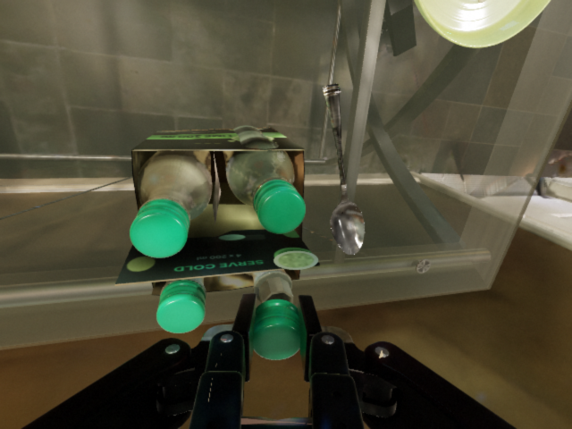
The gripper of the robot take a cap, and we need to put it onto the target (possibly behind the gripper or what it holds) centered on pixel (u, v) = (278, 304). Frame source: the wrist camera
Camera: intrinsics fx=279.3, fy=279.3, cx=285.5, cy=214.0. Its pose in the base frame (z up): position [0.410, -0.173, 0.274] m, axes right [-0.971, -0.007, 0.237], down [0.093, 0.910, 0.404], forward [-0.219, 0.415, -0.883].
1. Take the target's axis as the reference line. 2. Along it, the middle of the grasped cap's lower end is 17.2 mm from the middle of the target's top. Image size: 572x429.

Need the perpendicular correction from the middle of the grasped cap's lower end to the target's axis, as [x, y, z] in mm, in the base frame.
[-4.6, 7.5, 0.0]
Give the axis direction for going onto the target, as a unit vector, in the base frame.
[0.00, 0.00, -1.00]
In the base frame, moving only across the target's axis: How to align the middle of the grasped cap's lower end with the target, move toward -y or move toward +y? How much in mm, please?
+y, 7.5 mm
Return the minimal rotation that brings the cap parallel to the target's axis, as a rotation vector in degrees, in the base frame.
[0, -12, 0]
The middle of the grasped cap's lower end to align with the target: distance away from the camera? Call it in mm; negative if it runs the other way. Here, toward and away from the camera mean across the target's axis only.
8.3
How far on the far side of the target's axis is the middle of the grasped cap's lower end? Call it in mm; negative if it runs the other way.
-8.3
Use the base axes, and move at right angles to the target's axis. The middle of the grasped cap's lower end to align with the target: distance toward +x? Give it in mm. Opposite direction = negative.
-4.6
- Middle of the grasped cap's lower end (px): [276, 316]
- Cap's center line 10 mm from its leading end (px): [276, 331]
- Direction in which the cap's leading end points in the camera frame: [-0.03, -0.42, 0.91]
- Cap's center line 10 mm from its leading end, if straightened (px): [280, 331]
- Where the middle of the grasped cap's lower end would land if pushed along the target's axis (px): [270, 295]
